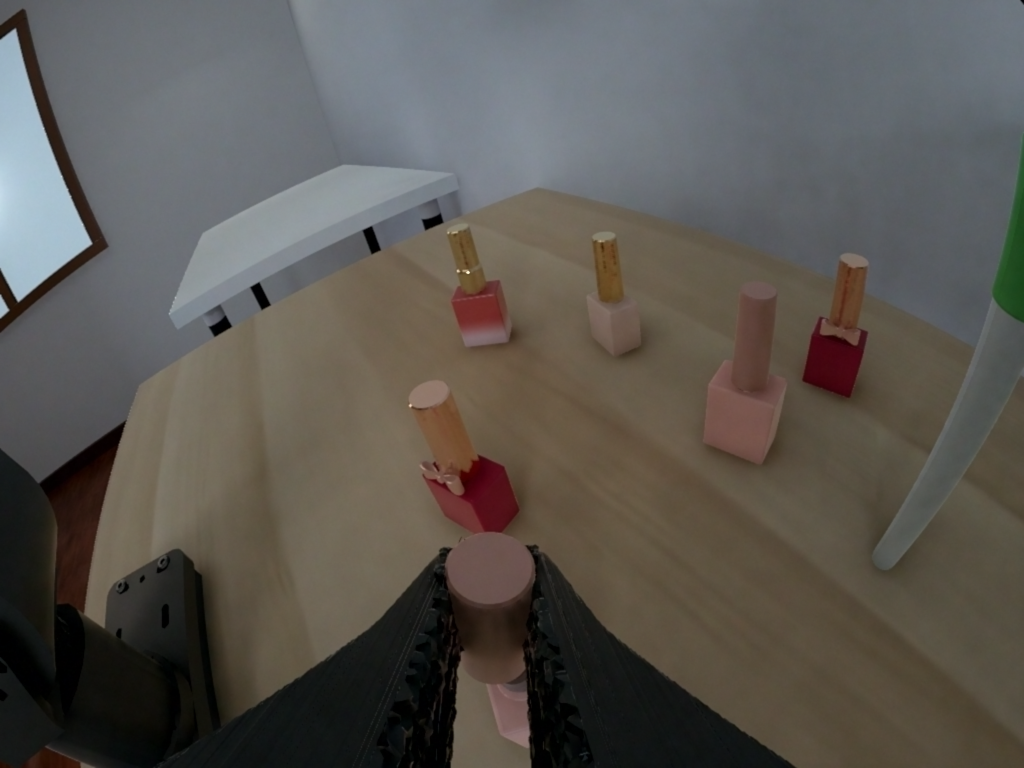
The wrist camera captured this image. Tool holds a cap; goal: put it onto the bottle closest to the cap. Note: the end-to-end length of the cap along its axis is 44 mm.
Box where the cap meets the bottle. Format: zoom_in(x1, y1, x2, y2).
zoom_in(400, 580, 570, 750)
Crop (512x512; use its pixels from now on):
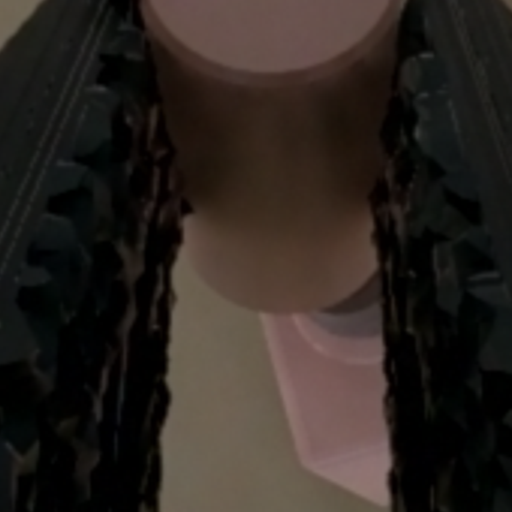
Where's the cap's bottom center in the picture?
(284, 218)
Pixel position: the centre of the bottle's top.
(341, 264)
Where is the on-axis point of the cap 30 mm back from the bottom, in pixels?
(275, 66)
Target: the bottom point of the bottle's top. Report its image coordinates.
(341, 317)
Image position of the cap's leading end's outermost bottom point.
(282, 315)
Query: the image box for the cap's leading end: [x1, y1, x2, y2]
[179, 126, 390, 314]
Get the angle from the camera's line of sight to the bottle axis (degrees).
20°
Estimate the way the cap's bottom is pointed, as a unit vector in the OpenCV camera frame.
[-0.01, 0.80, 0.61]
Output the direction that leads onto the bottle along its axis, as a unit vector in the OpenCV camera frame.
[0.21, 0.76, 0.61]
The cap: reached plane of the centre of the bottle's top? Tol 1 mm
no
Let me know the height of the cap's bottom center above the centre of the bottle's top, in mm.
13.0 mm
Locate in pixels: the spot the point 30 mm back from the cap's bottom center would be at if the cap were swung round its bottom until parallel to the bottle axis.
(169, 80)
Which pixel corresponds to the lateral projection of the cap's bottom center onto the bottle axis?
(307, 223)
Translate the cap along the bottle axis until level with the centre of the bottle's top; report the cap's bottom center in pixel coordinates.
(320, 259)
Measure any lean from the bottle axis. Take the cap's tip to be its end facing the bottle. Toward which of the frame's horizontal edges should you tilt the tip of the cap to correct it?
Toward the top edge
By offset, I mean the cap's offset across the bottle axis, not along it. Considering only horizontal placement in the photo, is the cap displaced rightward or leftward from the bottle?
It's displaced leftward.
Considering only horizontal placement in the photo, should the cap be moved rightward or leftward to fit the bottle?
It should be moved rightward.
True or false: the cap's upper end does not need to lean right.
true
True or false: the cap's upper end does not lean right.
false
